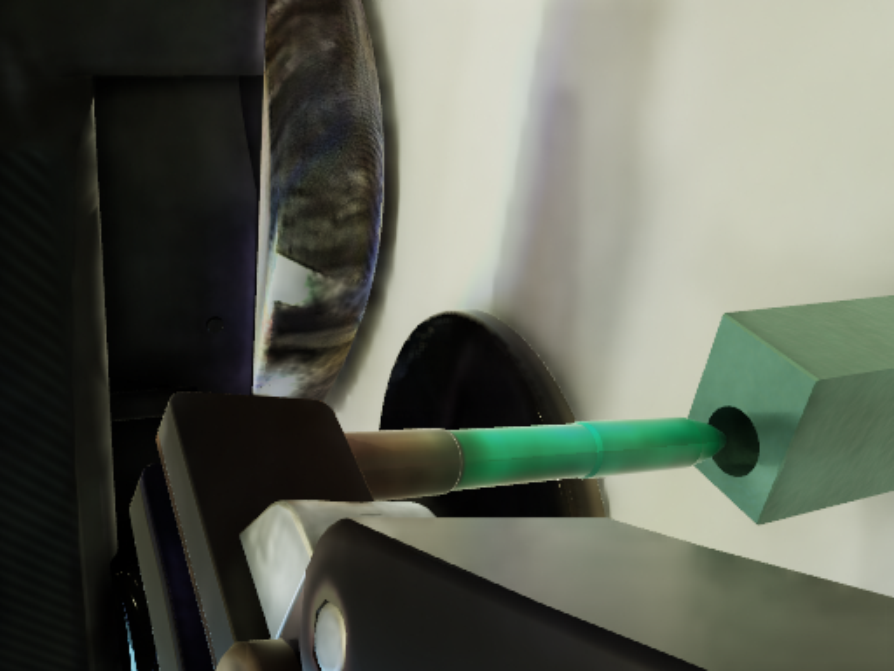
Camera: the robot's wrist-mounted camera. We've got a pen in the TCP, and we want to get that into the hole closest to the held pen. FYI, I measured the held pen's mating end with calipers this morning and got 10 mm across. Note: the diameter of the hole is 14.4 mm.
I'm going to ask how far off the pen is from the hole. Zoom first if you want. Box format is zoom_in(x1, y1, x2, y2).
zoom_in(520, 310, 790, 580)
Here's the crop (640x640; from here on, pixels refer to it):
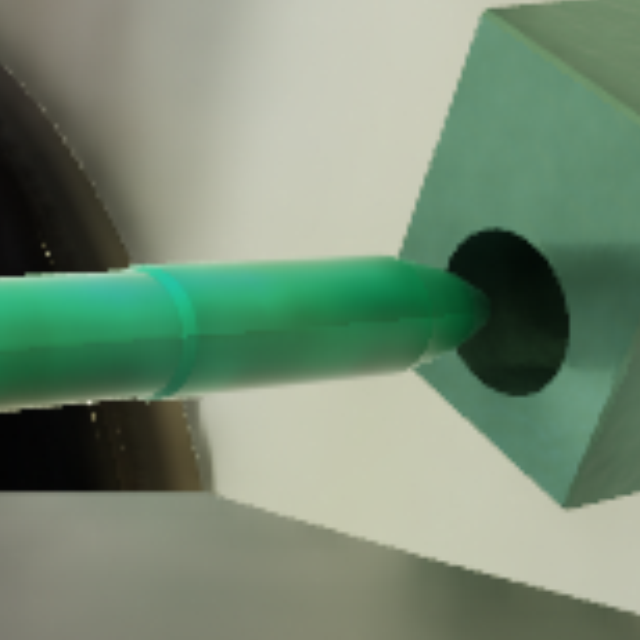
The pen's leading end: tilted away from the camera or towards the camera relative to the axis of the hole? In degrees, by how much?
away, 13.4°
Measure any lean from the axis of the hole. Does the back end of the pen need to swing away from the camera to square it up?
Yes
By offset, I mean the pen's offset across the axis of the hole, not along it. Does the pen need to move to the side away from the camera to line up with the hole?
No
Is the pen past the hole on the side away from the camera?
Yes
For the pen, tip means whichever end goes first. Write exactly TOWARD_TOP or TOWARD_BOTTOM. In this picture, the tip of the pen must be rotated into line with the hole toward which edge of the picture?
TOWARD_TOP
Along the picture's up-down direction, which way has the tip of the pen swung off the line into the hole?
Downward
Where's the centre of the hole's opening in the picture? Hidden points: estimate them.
(503,312)
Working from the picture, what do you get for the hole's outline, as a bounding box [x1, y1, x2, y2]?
[442, 228, 569, 396]
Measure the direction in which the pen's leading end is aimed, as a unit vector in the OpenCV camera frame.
[0.78, 0.03, 0.63]
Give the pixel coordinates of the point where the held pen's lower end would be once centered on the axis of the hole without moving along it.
(493,314)
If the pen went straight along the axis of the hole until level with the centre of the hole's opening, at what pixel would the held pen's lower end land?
(487,305)
